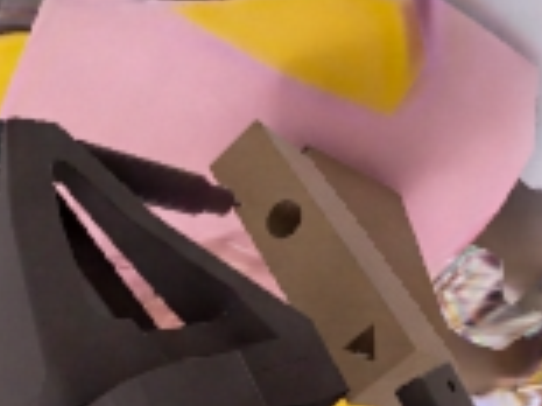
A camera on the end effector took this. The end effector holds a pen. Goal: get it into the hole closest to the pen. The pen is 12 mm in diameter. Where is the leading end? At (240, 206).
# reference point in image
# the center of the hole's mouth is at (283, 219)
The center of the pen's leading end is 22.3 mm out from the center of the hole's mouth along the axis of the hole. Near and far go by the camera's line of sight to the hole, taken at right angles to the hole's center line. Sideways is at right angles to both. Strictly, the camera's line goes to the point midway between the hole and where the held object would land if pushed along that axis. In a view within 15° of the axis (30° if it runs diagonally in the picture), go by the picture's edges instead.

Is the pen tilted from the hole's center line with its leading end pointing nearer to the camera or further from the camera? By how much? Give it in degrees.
Nearer, 3°
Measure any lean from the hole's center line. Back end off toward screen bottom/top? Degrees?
Toward screen bottom, 10°
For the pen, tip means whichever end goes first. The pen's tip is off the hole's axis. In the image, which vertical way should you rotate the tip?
Down
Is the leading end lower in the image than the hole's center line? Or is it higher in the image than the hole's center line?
Lower
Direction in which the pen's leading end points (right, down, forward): [0.76, 0.20, 0.62]
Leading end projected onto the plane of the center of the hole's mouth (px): (280, 228)
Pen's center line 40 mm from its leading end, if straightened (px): (149, 156)
